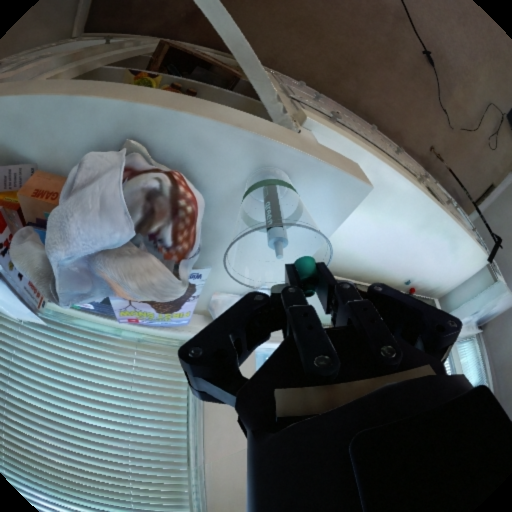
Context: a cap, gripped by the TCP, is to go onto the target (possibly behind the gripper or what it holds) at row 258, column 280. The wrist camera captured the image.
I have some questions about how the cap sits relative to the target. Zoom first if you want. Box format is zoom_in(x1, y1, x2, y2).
zoom_in(250, 220, 350, 320)
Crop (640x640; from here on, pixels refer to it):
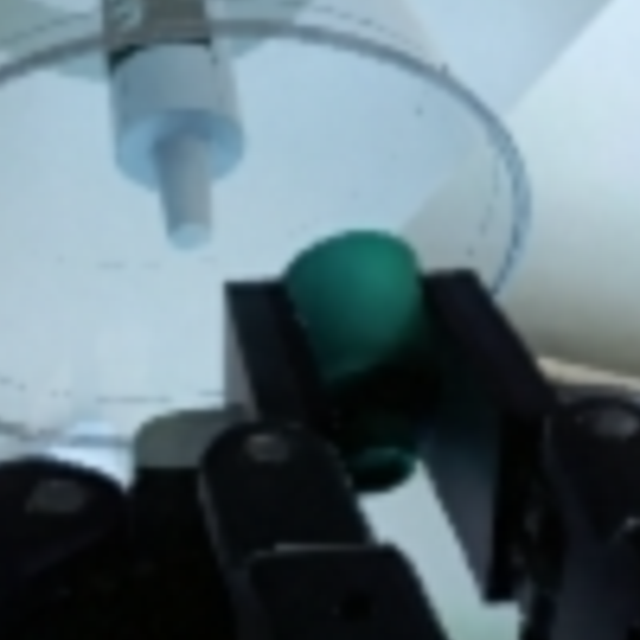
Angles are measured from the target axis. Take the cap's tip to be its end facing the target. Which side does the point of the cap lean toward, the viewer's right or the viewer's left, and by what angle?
The viewer's right, 3.0°
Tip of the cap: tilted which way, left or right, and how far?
3.0° to the right
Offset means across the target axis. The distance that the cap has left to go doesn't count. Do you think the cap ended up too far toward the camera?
Yes
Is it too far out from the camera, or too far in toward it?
Too far in toward the camera, 6.3 mm.
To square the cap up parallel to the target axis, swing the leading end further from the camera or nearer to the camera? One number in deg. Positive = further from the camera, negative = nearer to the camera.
-5.3
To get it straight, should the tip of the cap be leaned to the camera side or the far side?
Lean it 5.3° to the camera side.
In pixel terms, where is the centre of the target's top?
(192, 245)
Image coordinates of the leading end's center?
(347, 276)
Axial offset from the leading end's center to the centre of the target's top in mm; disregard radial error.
13.0 mm
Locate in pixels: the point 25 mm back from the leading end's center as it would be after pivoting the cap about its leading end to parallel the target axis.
(383, 462)
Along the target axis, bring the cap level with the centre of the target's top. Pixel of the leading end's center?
(329, 191)
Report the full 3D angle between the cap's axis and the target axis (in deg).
6.1 deg
